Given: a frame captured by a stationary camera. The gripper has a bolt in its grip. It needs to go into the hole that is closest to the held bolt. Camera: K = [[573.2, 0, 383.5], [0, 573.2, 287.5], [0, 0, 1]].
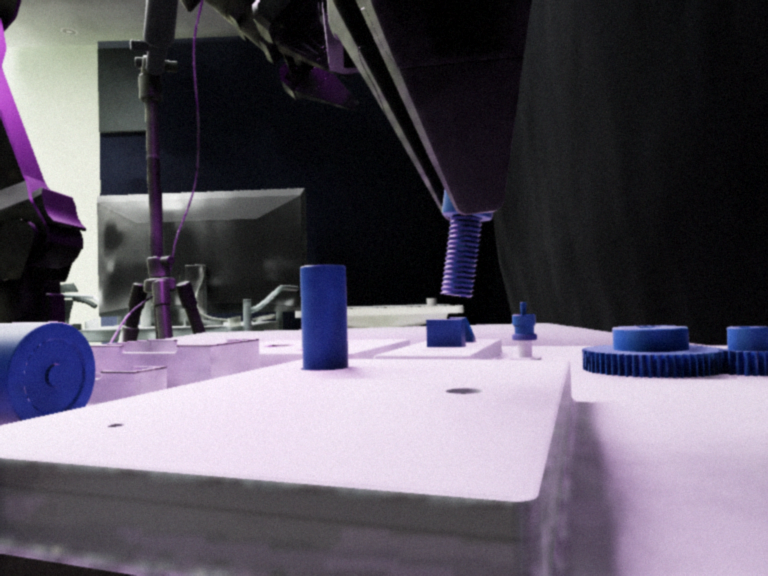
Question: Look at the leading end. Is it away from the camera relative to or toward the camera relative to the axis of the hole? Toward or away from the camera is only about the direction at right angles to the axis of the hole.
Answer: away
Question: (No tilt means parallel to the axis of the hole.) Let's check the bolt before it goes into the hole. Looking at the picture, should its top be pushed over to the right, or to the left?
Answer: Left
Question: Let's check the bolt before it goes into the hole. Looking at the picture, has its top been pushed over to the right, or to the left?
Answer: Right
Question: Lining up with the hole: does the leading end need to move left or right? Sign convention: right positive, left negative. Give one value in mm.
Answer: 1.2
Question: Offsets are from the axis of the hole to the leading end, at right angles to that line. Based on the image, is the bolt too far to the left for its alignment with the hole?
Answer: Yes
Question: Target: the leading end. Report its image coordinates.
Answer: (456, 295)
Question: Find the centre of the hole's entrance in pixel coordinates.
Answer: (464, 390)
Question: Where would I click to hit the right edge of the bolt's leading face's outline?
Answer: (472, 297)
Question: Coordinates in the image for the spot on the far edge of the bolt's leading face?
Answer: (456, 296)
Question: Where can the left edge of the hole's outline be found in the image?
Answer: (445, 390)
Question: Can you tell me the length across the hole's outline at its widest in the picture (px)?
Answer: 37 px
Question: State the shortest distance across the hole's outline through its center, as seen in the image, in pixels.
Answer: 6 px
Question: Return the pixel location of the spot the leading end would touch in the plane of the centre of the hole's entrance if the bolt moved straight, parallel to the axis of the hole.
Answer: (459, 387)
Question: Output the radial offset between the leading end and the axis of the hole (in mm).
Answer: 5.0 mm
